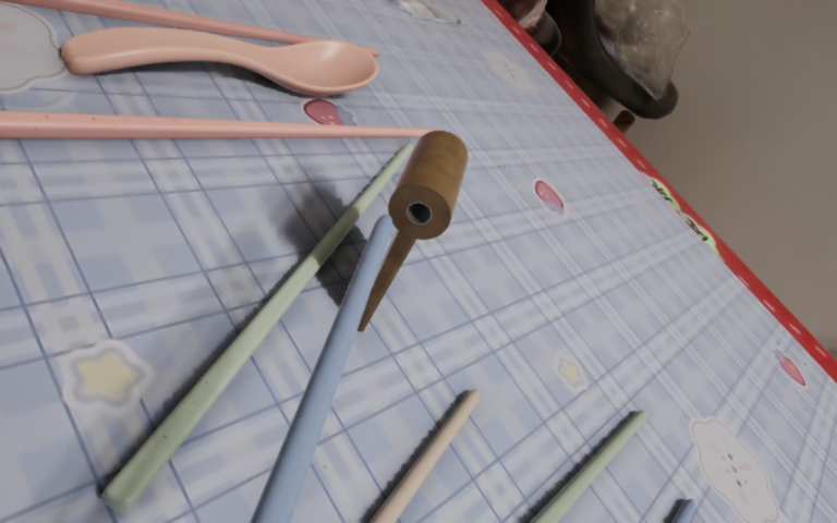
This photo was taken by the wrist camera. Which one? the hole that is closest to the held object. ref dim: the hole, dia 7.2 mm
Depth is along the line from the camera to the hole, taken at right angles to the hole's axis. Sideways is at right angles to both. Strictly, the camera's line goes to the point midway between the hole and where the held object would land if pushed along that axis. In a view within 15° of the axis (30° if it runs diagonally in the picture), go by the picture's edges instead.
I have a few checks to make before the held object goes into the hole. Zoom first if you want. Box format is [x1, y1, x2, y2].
[320, 140, 460, 280]
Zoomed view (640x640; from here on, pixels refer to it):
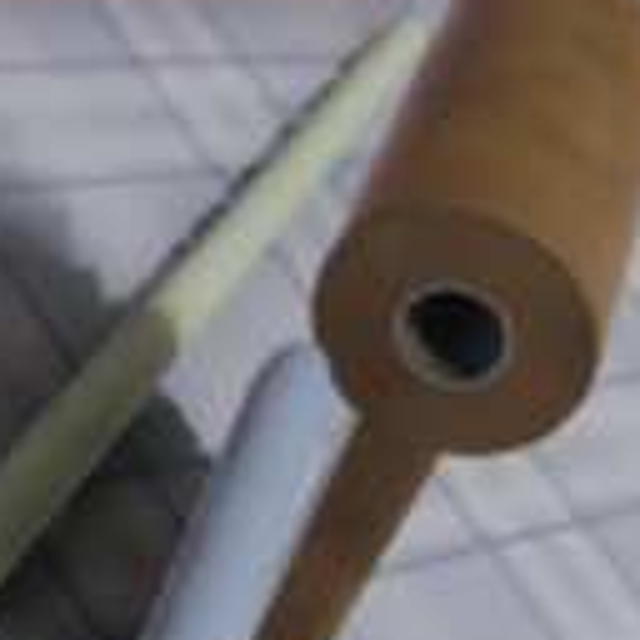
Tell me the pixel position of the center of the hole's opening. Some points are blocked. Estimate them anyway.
[453, 336]
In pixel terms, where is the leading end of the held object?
[307, 349]
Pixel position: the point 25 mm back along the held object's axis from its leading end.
[215, 587]
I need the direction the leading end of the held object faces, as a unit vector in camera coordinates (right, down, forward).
[0.16, -0.60, 0.78]
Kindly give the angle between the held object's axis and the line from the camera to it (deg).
35°
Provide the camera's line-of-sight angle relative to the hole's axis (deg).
34°
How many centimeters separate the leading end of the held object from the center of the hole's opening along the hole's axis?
0.83 cm
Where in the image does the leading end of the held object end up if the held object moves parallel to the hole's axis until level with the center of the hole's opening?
[337, 284]
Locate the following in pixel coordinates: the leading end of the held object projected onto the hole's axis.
[427, 403]
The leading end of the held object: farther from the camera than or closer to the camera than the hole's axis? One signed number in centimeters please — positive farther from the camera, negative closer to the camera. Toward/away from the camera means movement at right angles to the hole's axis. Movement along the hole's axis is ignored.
-0.02
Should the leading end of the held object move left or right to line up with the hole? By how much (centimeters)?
Right, 0.84 cm
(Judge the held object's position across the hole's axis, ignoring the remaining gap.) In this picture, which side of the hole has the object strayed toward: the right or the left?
It has strayed toward the left.
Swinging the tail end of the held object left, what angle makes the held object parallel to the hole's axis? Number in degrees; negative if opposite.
2
